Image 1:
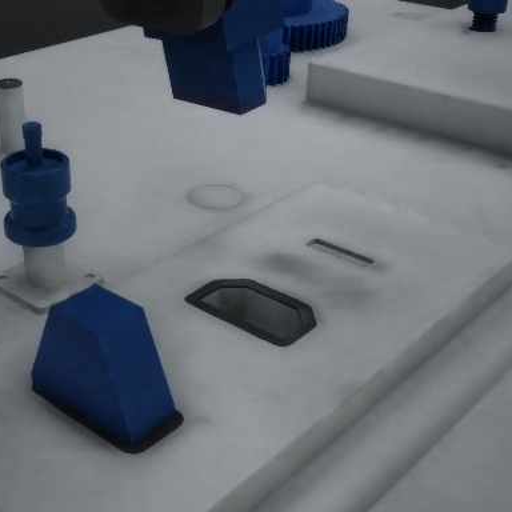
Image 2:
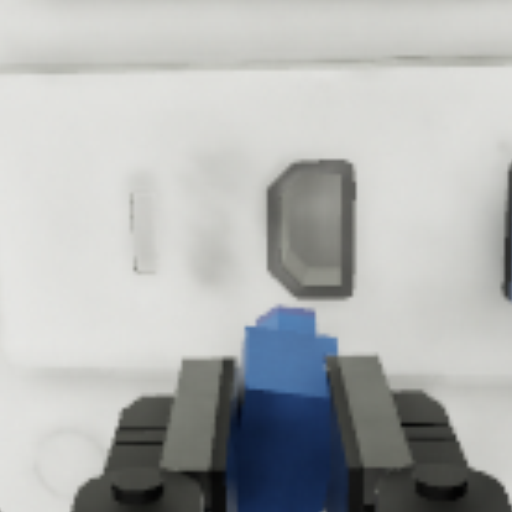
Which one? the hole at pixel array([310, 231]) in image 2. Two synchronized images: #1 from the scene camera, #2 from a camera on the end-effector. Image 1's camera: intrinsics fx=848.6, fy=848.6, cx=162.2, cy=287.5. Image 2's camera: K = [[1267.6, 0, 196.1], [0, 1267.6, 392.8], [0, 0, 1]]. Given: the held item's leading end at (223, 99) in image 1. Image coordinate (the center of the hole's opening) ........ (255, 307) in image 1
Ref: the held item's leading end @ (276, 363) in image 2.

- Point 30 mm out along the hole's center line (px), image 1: (265, 147)
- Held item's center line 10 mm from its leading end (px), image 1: (213, 39)
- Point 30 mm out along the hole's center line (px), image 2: (293, 280)
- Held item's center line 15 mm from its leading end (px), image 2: (279, 417)
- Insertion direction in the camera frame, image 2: [0.16, -0.35, 0.92]
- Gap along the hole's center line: 35.2 mm
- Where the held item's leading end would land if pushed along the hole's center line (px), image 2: (299, 293)
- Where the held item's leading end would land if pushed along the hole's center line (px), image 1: (217, 282)

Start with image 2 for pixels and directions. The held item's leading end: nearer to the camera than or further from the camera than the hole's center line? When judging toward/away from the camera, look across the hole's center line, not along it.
Further

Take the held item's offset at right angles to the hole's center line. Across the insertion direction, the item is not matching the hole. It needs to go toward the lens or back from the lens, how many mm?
Toward the lens, 10.6 mm.

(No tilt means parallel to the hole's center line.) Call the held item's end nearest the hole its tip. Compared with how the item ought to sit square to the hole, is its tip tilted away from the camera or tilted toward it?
Toward it

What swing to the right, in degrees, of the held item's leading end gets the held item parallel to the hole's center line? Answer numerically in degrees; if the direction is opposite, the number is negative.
9.5
